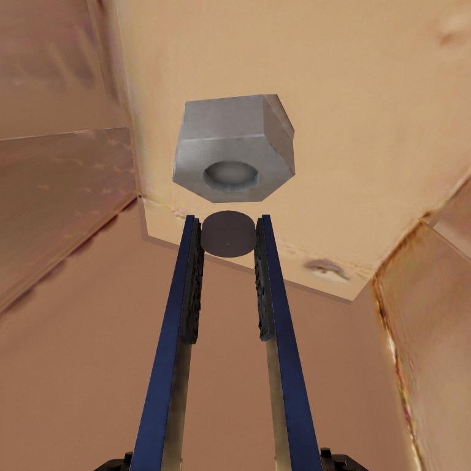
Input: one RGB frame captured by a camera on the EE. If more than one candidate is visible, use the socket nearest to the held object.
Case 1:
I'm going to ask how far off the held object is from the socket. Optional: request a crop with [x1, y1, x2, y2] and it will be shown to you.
[130, 110, 300, 280]
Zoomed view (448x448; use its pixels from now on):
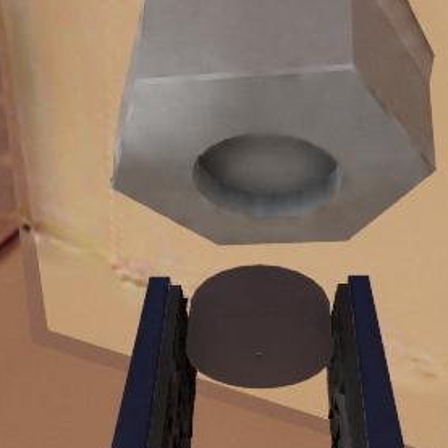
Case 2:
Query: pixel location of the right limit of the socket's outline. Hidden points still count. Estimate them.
(341, 183)
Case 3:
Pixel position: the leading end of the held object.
(260, 309)
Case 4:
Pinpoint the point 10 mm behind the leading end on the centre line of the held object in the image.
(260, 351)
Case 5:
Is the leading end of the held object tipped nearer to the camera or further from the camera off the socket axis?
Further
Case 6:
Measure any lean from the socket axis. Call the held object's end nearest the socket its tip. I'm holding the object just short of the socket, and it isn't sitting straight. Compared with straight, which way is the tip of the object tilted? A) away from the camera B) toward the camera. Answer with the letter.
A
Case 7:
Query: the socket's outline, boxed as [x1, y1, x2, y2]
[192, 133, 341, 217]
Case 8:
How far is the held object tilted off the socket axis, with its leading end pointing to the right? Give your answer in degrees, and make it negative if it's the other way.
-1
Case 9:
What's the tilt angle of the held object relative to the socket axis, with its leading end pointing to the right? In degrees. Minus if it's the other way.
-1
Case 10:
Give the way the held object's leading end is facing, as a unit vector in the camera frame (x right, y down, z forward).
[-0.01, -0.83, 0.56]
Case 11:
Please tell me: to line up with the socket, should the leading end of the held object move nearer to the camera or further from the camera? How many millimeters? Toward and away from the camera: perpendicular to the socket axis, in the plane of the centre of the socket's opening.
Further, 0.3 mm
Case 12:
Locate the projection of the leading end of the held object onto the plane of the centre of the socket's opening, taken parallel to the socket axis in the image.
(264, 180)
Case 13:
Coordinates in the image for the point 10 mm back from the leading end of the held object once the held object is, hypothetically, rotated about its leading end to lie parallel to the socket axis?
(259, 357)
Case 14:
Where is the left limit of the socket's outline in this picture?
(192, 178)
